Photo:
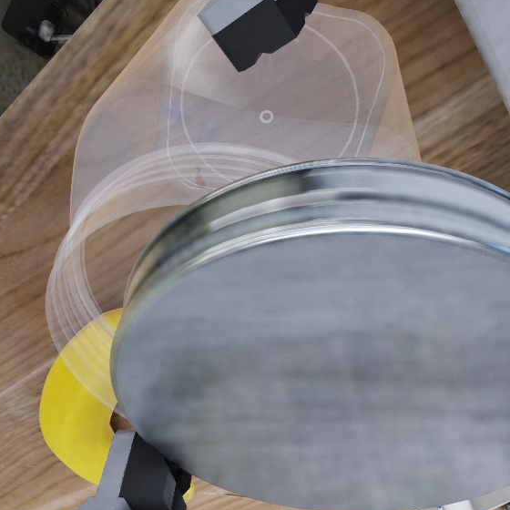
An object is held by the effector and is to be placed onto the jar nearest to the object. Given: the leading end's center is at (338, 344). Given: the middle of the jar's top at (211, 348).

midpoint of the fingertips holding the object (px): (342, 440)
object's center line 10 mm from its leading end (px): (340, 387)
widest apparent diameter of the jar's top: 353 px
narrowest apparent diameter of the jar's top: 244 px
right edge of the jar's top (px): (389, 372)
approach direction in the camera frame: [0.16, -0.63, 0.76]
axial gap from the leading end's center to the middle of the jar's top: 6.2 mm
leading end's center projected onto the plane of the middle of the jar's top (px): (338, 322)

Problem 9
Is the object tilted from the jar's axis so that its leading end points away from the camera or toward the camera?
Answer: toward

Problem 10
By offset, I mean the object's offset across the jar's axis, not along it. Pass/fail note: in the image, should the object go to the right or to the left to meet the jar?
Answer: To the left

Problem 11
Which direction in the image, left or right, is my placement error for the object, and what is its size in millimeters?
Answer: Right, 25.5 mm

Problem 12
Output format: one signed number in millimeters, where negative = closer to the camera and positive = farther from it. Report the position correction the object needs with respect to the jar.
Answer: 12.5

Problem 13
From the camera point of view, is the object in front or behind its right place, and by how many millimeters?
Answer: In front, 12.5 mm

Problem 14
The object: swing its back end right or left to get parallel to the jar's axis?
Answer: left

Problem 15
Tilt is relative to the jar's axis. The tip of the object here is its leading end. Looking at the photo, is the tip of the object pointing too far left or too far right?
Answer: It's pointing too far left.
